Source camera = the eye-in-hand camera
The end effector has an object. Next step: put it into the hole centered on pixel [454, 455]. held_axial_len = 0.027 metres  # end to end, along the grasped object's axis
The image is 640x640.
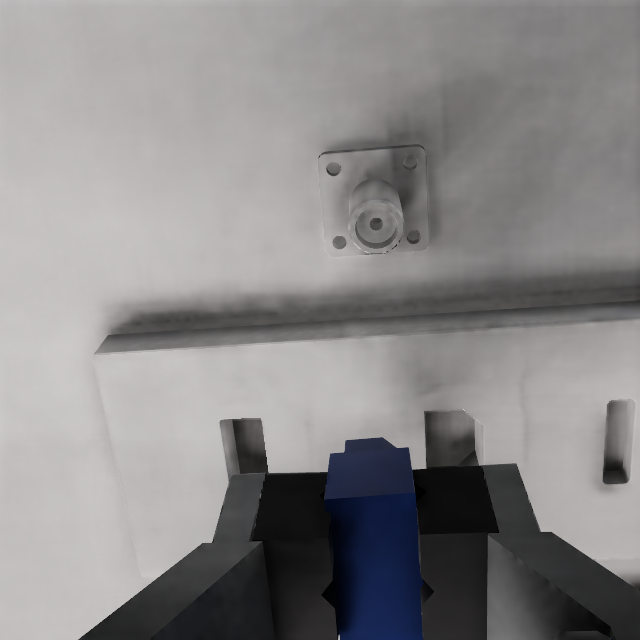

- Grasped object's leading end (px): (375,485)
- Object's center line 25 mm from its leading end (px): (376,564)
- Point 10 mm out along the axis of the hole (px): (462,488)
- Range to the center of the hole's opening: 14.1 cm
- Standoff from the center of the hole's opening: 12 mm
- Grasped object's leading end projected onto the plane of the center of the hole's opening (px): (373,447)
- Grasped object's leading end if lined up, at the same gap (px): (463,494)
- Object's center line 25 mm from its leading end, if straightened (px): (379,594)

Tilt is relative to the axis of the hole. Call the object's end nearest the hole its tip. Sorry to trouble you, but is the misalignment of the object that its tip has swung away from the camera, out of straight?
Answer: Yes

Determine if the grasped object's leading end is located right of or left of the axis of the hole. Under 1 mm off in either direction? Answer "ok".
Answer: Left

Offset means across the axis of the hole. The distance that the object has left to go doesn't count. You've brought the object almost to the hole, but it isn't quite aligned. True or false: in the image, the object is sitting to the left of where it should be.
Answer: True

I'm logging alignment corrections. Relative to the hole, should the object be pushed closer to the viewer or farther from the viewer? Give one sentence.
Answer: It should be pushed farther from the viewer.
